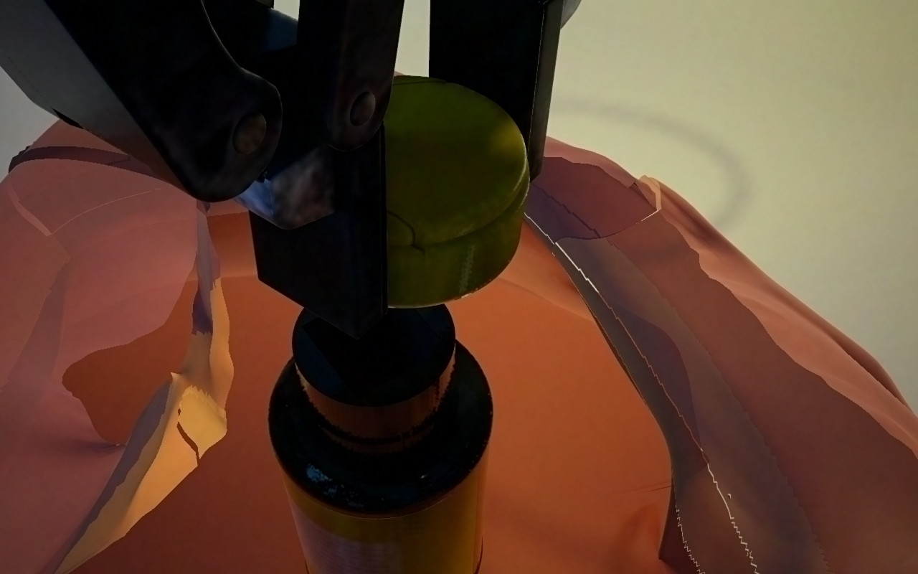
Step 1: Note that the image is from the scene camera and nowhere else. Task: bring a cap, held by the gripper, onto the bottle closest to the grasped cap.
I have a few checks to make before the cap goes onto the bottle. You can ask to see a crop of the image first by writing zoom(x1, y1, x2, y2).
zoom(160, 180, 550, 570)
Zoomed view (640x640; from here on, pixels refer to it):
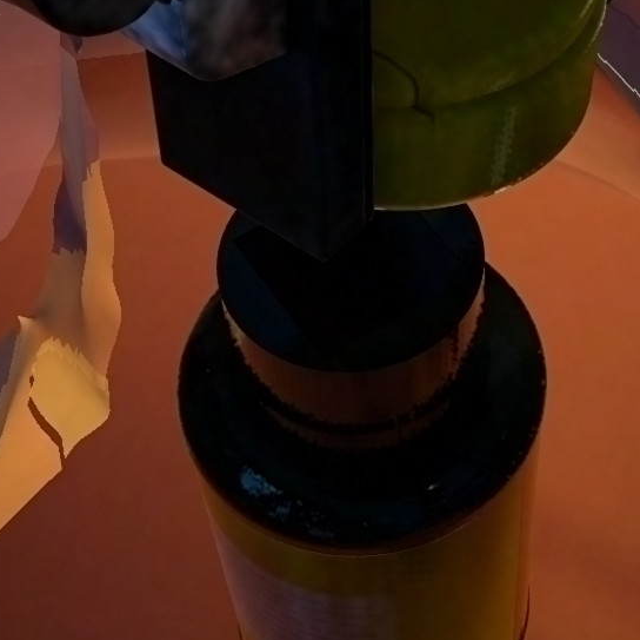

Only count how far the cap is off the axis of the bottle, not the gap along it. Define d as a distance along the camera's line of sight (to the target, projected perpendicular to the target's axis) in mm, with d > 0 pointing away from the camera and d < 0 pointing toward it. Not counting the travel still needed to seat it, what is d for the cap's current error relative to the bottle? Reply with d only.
-1.3

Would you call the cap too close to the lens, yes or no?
Yes

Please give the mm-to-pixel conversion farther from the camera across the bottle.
6.7

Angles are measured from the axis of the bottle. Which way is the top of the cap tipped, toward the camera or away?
away

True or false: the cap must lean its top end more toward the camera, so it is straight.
True

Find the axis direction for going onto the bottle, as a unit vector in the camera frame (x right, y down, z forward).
[-0.01, 0.62, 0.79]

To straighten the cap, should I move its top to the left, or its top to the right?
Top to the left

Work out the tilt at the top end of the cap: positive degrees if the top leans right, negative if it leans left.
+2°

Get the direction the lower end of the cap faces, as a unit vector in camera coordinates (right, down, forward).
[-0.04, 0.69, 0.73]

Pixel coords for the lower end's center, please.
(401, 69)

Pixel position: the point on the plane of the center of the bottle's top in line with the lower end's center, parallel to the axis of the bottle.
(410, 261)

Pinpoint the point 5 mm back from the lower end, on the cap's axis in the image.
(401, 32)

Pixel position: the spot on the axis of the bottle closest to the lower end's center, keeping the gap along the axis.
(332, 64)

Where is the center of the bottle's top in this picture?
(351, 256)
